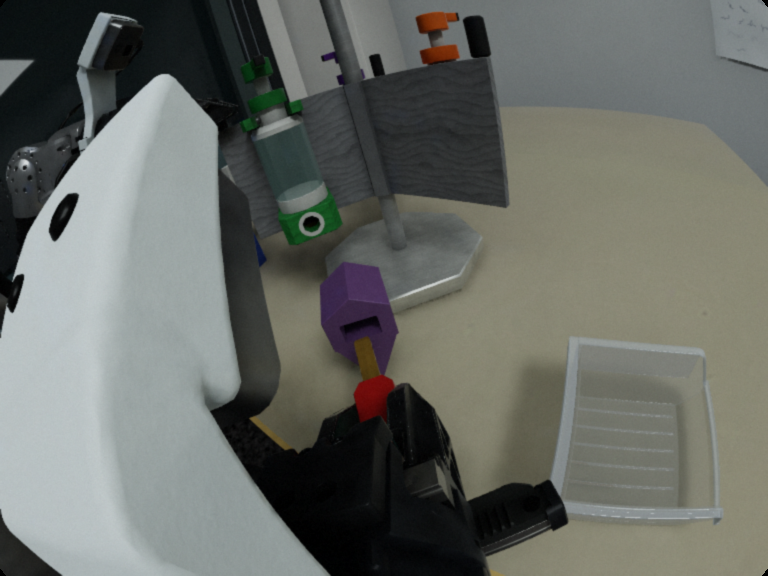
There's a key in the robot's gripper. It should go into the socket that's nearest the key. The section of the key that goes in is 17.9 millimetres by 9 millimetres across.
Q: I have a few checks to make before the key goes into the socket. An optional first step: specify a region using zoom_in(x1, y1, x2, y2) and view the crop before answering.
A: zoom_in(260, 270, 460, 470)
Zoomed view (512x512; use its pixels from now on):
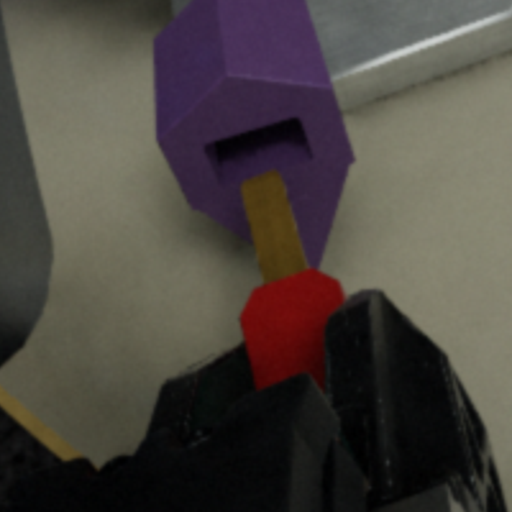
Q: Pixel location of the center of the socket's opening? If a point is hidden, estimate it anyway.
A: (258, 152)
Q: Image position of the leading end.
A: (259, 176)
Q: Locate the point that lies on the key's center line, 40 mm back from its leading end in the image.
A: (303, 337)
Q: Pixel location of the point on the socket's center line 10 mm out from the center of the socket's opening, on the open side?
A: (264, 182)
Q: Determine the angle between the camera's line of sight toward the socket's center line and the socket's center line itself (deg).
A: 42 deg
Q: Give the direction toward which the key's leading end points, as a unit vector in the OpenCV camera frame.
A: [-0.24, -0.64, 0.73]
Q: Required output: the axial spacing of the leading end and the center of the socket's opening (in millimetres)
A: 15.1 mm
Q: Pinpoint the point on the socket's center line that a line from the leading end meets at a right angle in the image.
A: (267, 197)
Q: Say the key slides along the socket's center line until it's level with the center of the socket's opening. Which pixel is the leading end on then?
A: (251, 131)
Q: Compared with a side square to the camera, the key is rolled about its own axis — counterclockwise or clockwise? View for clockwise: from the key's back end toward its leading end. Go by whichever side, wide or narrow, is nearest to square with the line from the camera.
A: Counterclockwise
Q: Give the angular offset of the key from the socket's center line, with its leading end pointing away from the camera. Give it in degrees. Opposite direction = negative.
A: -7
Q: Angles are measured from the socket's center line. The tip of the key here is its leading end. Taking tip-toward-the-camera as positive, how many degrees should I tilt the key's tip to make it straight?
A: -7 degrees
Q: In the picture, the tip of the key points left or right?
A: left
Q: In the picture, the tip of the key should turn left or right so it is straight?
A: right
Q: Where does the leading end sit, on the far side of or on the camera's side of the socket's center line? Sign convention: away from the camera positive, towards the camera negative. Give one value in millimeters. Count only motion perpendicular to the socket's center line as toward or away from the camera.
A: -6.7
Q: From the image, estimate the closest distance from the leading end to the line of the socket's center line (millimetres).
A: 6.7 mm
